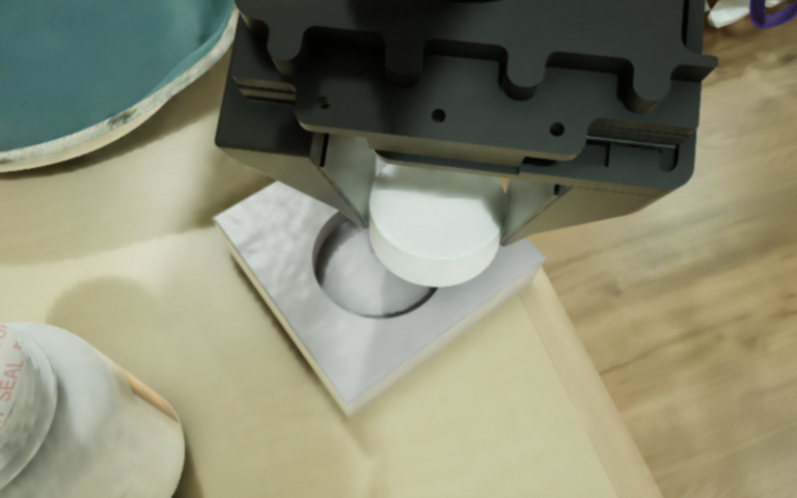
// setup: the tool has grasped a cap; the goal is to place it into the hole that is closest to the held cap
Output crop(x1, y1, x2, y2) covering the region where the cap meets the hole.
crop(230, 20, 650, 440)
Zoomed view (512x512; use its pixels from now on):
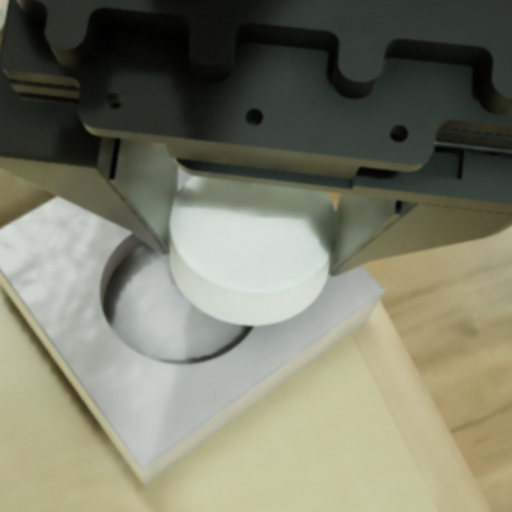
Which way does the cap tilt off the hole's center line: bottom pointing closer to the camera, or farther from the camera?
closer
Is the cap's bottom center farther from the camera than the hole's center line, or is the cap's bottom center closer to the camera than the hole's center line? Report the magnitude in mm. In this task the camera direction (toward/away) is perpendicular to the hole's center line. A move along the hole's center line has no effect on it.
farther, 7.5 mm
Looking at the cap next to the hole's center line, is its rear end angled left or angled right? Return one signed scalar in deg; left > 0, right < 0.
2
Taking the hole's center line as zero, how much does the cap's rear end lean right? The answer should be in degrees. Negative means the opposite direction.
-2
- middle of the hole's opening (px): (182, 287)
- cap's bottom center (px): (249, 256)
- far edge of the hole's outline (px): (190, 219)
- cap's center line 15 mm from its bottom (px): (253, 224)
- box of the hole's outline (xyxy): [100, 219, 263, 363]
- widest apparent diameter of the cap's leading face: 159 px
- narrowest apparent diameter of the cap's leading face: 130 px
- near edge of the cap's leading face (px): (244, 325)
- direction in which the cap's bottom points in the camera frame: [-0.01, 0.54, 0.84]
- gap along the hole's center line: 8.3 mm
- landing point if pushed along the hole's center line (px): (246, 270)
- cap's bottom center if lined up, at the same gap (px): (182, 273)
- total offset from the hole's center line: 19.5 mm
